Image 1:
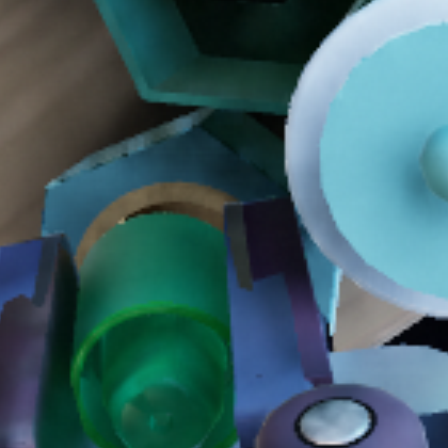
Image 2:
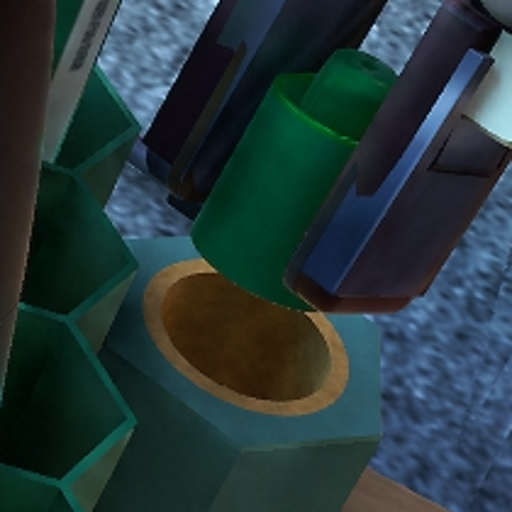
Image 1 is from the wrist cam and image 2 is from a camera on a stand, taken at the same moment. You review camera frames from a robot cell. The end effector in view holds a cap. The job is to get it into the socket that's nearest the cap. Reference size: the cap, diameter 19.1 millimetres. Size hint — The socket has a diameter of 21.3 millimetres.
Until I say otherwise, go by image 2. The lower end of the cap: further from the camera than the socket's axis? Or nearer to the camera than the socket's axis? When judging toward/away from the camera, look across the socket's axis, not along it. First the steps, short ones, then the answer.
Image 2: leading end at (266, 266), socket at (246, 335)
Image 1: leading end at (165, 295), socket at (180, 293)
Let g be the gap along the axis, d the offset away from image 2's camera, and s the offset to the right in image 2
s ≈ -1.7 mm
In image 2 it looks 8.0 mm out along the axis: 0.8 g + 0.59 d = 8.0
In image 1 it looks -1.2 mm across the axis (right is positive): 0.93 d - 0.36 s = -1.2
Solving: g = 11.4 mm, d = -1.9 mm
Answer: Nearer
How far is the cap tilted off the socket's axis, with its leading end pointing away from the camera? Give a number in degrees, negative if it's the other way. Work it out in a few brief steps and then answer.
If it were straight, the cap would be seen about 55° from end-on
It's seen about 68° from end-on
Its tail end leans 68 - 55 = 13° further from the camera, so its leading end points nearer to the camera
Answer: -13
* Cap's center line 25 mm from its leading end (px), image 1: (161, 413)
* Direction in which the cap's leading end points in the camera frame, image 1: [0.09, -0.25, 0.96]
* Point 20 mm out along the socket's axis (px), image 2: (313, 209)
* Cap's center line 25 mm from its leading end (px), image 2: (361, 79)
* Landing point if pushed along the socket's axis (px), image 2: (228, 337)
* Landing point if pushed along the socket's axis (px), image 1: (181, 271)
